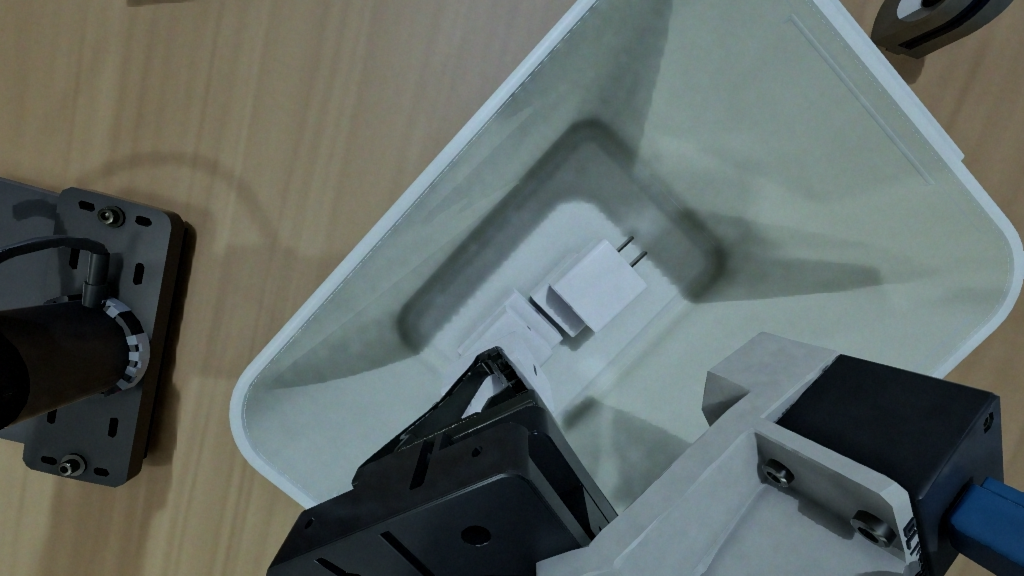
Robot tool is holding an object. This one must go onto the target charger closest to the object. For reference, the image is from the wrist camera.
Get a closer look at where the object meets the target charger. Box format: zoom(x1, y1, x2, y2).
zoom(400, 260, 580, 440)
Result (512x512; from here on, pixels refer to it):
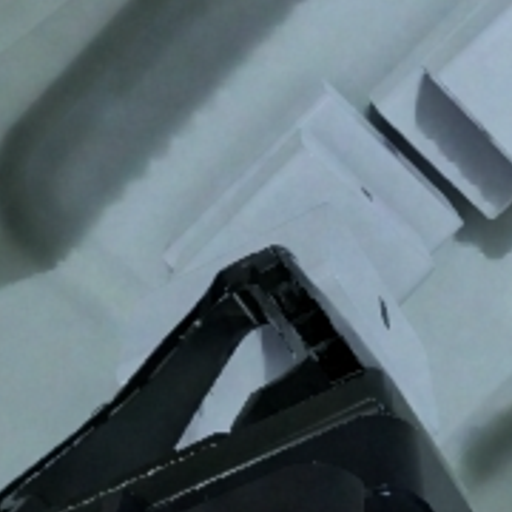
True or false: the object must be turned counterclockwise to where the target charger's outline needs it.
True
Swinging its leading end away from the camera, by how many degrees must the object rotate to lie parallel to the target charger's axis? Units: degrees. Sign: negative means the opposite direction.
13.7
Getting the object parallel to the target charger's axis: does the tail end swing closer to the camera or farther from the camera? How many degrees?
13.7 degrees closer
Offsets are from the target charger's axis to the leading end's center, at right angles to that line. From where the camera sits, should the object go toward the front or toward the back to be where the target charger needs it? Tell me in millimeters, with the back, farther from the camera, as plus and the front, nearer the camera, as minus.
-1.4 mm
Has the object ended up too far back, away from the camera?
Yes
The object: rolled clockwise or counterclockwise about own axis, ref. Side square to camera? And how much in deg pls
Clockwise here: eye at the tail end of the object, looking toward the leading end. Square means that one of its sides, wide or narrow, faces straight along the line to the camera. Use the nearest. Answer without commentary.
31.9 degrees counterclockwise
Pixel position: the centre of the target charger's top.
(302, 280)
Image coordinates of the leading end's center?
(282, 321)
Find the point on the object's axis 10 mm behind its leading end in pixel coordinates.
(281, 353)
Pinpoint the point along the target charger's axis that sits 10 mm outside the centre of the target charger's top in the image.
(303, 296)
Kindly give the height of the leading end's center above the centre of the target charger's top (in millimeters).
19.9
